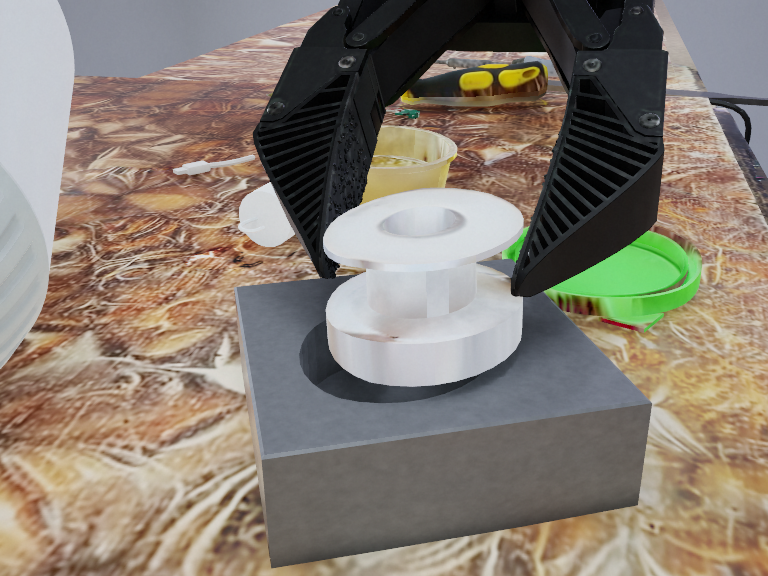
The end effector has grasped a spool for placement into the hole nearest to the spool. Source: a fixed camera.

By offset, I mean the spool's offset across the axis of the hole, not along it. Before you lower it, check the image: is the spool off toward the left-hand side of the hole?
No
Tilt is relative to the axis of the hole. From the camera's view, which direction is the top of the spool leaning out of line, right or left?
Left
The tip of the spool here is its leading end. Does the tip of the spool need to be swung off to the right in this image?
No.
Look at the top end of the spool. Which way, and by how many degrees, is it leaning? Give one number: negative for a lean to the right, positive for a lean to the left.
+1.7°
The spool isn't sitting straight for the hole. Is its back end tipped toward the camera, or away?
Toward
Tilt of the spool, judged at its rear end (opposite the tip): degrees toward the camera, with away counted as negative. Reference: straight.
1.5°
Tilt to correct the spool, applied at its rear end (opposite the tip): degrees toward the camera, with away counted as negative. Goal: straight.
-1.5°
